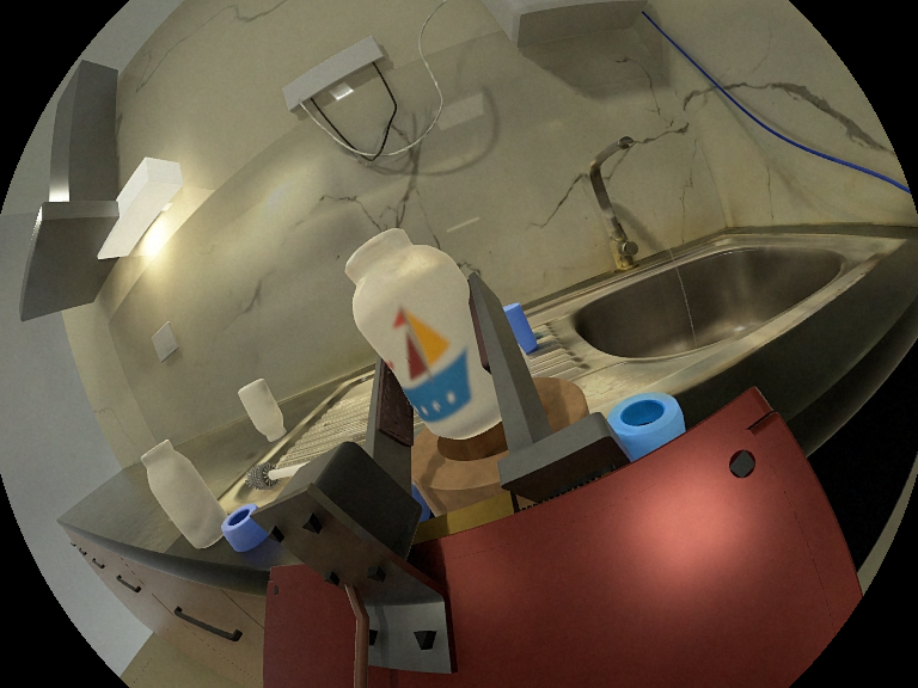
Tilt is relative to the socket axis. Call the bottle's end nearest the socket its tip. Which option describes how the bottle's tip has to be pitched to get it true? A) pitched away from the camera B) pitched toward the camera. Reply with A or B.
A

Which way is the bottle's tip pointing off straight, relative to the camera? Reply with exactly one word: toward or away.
toward

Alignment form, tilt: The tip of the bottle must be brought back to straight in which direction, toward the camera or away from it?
The tip must be brought back 5° away from the camera.

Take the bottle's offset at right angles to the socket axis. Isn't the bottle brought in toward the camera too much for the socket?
Yes

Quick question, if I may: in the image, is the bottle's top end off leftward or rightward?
It is off 13° leftward.

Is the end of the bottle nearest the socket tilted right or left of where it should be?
right

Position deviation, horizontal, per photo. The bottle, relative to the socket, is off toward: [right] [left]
Right

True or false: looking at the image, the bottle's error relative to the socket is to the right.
True
